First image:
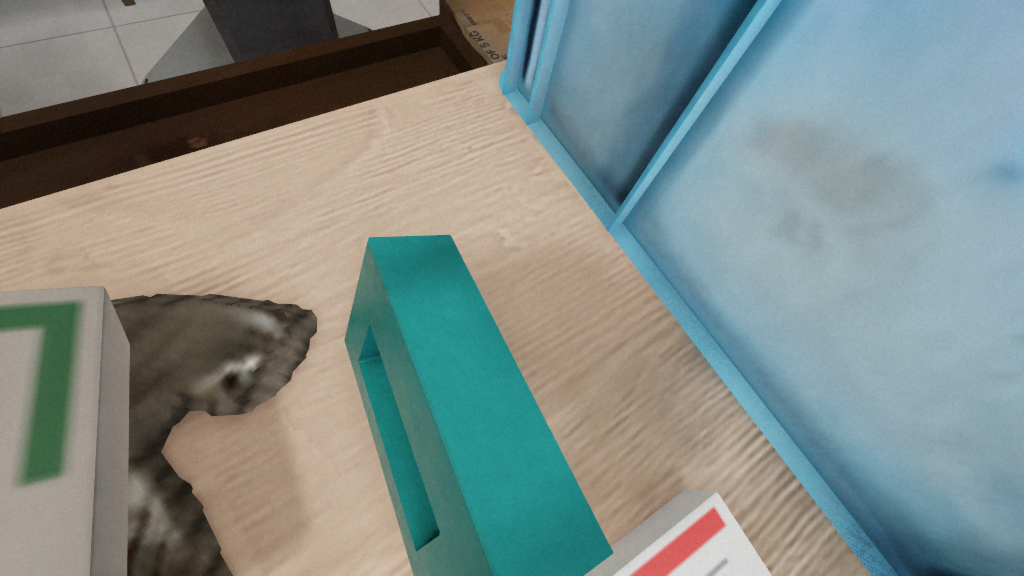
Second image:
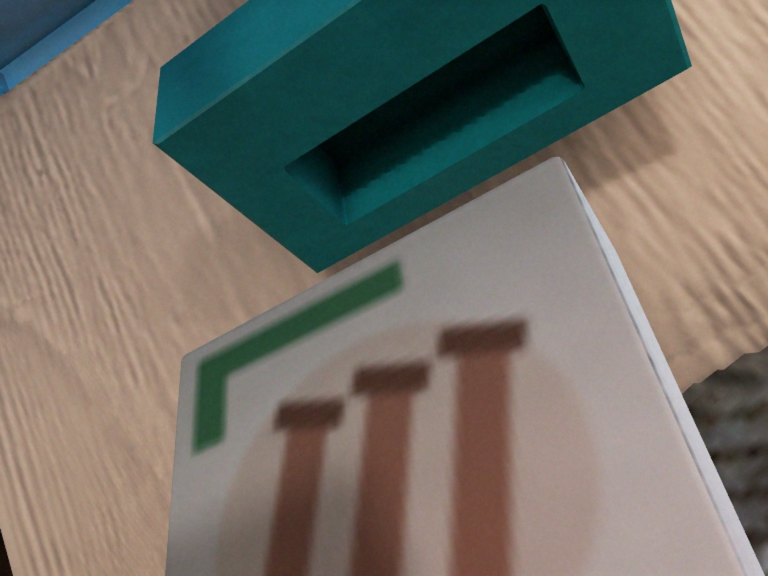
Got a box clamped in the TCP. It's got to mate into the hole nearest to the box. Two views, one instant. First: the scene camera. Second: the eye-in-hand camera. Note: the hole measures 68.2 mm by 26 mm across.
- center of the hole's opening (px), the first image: (391, 431)
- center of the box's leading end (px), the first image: (115, 446)
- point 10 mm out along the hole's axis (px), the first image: (359, 441)
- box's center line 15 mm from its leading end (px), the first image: (3, 473)
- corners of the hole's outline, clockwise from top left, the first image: (369, 323), (440, 534), (416, 552), (358, 361)
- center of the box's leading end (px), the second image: (391, 303)
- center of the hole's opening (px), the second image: (431, 128)
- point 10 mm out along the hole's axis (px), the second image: (439, 157)
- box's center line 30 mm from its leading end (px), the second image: (423, 483)
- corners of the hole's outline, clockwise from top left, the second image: (281, 168), (544, 1), (586, 88), (345, 226)
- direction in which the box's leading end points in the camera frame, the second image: [-0.14, -0.77, 0.62]
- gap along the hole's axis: 60 mm
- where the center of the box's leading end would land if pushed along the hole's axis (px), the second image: (348, 80)
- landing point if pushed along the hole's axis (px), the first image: (399, 377)

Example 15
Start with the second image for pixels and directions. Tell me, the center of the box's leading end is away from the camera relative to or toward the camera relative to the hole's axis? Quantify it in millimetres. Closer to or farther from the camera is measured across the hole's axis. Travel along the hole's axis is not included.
toward, 18 mm

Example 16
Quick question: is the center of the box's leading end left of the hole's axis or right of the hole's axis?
left

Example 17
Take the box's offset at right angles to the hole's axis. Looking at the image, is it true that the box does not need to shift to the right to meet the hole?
No

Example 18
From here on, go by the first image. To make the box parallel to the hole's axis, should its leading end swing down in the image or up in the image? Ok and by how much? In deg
0°
